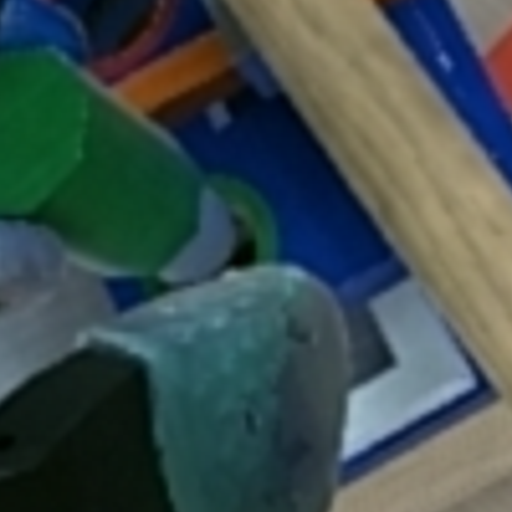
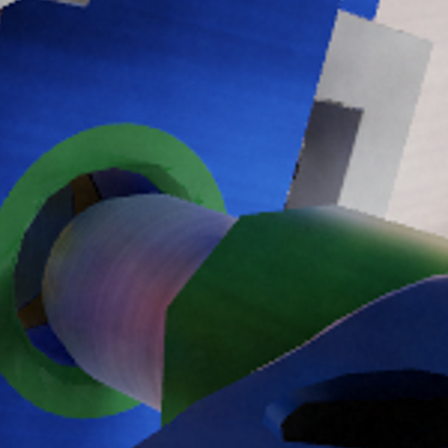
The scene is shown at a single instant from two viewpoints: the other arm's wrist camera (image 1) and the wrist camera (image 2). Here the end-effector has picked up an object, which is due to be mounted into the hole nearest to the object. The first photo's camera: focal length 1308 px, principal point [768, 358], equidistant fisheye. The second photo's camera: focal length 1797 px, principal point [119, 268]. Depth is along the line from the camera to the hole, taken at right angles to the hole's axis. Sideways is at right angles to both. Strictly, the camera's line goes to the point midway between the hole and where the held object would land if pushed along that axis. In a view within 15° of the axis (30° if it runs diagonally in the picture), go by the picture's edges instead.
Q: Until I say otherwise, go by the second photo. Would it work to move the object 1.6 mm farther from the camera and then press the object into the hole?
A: Yes. It's already straight, so go ahead.
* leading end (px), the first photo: [196, 240]
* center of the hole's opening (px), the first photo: [205, 251]
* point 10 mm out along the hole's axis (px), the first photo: [183, 238]
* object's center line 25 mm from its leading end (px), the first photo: [135, 204]
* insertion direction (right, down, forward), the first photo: [-0.03, 0.13, 0.99]
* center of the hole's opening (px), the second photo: [109, 273]
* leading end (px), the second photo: [111, 277]
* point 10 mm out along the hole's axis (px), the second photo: [175, 300]
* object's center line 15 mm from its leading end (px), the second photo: [212, 320]
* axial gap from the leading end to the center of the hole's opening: 2.5 mm
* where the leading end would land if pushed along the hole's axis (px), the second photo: [95, 271]
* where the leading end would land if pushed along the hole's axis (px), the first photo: [201, 243]
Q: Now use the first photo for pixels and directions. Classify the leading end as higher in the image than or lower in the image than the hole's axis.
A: higher
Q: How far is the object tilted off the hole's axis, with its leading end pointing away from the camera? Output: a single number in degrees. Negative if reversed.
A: -1
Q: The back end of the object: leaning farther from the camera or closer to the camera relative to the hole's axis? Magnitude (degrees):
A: 1 degree farther
